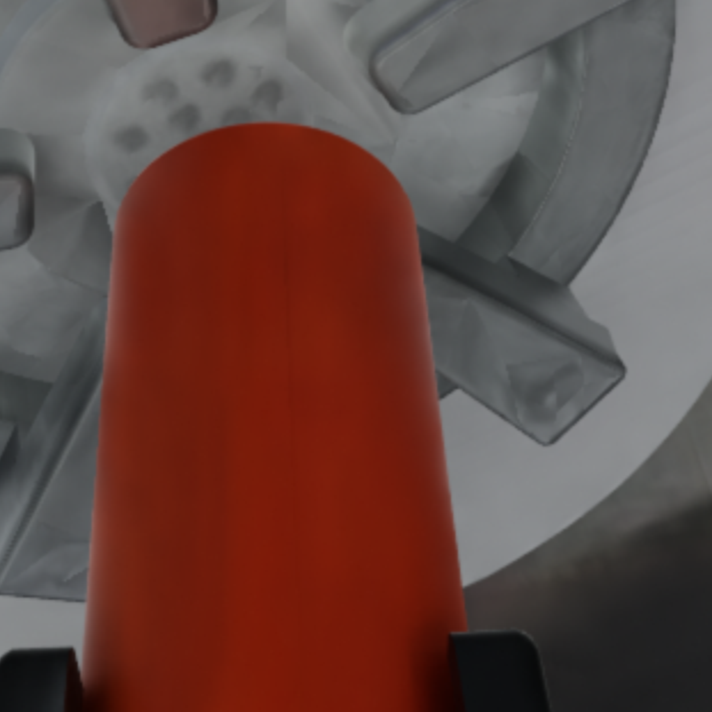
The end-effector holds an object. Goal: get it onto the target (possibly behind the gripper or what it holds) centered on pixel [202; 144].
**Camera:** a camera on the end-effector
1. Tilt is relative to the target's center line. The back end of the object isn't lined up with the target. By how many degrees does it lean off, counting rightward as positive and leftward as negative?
-13.6°
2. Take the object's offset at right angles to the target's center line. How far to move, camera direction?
2 mm toward the camera.
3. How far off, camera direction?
2 mm too far from the camera.
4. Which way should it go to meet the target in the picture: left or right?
Left
